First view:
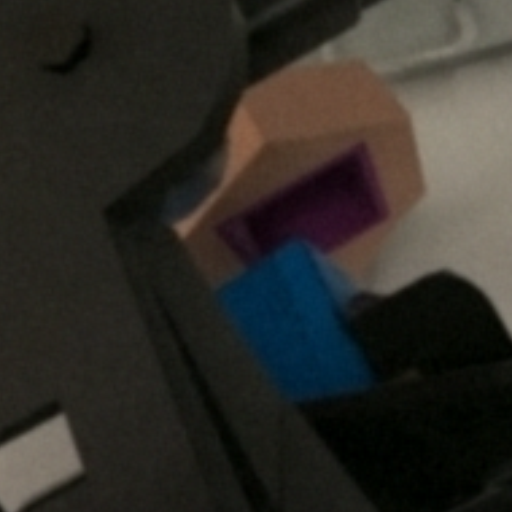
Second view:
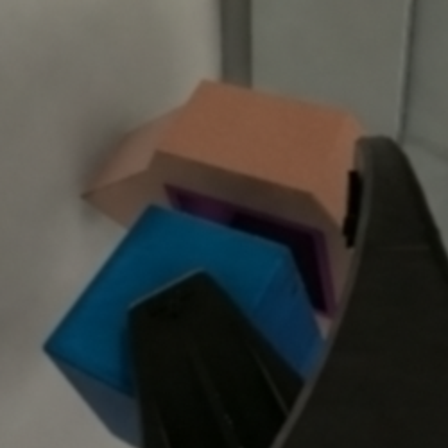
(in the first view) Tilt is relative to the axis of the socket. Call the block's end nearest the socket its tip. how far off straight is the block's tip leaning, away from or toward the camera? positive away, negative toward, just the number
-5°

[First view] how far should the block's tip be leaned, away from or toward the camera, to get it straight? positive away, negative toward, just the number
+5°

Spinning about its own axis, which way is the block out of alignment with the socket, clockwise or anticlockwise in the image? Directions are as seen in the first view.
It's out anticlockwise.

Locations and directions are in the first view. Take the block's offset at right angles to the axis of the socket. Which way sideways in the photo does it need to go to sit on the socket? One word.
right
